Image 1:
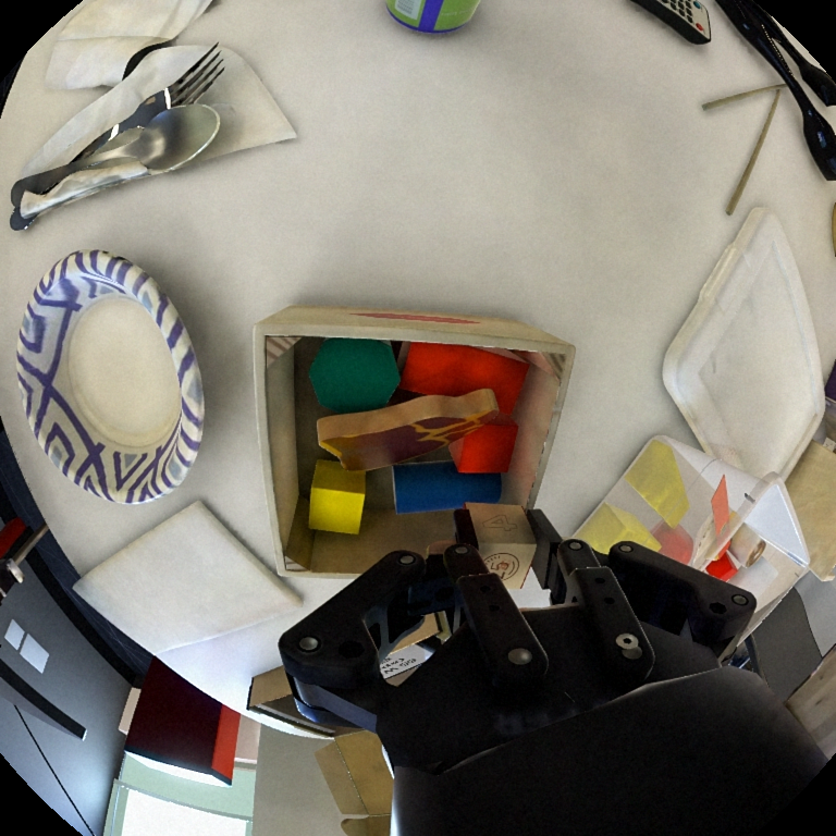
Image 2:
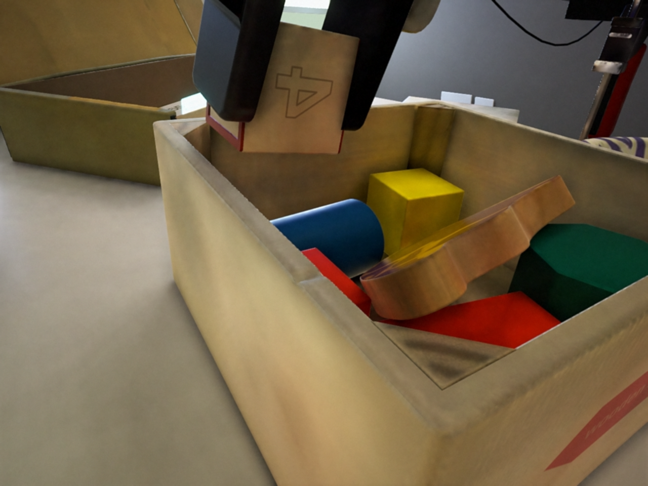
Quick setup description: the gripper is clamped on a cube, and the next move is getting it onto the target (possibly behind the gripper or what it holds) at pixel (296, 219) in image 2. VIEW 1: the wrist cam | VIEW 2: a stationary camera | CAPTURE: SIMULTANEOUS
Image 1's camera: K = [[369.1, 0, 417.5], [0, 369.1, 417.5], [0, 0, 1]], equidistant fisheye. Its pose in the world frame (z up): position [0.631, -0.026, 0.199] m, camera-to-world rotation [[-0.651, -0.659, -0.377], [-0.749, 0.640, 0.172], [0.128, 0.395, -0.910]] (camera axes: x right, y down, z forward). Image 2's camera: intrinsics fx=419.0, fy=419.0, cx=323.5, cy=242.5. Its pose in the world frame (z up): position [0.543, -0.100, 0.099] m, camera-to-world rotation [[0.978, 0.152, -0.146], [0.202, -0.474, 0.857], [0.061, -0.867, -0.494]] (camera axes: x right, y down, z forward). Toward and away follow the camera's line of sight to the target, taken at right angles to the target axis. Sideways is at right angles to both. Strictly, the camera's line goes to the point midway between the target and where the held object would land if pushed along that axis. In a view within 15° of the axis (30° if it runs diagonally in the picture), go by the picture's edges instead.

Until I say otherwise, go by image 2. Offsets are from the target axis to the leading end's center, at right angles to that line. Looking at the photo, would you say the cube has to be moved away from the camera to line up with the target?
Yes

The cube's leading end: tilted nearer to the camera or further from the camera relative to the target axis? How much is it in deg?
nearer, 2°

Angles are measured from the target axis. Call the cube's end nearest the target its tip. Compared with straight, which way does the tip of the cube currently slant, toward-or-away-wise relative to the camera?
Toward the camera

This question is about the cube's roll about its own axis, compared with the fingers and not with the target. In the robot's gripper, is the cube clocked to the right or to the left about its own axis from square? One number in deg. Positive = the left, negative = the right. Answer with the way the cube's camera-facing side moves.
7

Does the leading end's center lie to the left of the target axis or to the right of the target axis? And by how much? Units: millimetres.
left, 8 mm

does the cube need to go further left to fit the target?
no

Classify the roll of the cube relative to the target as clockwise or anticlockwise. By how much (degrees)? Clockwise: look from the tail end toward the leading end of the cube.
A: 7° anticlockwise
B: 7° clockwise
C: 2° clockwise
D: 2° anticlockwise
B

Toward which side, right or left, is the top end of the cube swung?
right

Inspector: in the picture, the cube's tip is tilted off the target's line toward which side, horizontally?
Left

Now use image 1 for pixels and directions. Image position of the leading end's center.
(487, 526)

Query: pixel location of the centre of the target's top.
(450, 499)

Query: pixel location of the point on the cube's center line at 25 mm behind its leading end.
(496, 560)

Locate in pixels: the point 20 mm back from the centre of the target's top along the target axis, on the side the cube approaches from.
(458, 521)

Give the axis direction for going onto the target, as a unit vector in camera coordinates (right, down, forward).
[-0.13, -0.39, 0.91]

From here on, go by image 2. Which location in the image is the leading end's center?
(271, 138)

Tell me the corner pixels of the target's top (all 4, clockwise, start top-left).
(205, 235), (353, 196), (372, 206), (221, 250)

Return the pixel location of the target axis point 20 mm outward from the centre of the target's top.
(298, 163)

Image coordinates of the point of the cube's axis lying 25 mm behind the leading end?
(283, 42)

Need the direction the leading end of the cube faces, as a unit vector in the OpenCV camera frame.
[-0.18, 0.88, 0.45]

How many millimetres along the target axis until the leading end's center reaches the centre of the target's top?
31 mm

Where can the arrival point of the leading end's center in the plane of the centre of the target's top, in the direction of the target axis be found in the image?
(271, 232)

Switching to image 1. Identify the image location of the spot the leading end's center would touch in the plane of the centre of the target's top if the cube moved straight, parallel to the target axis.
(472, 492)
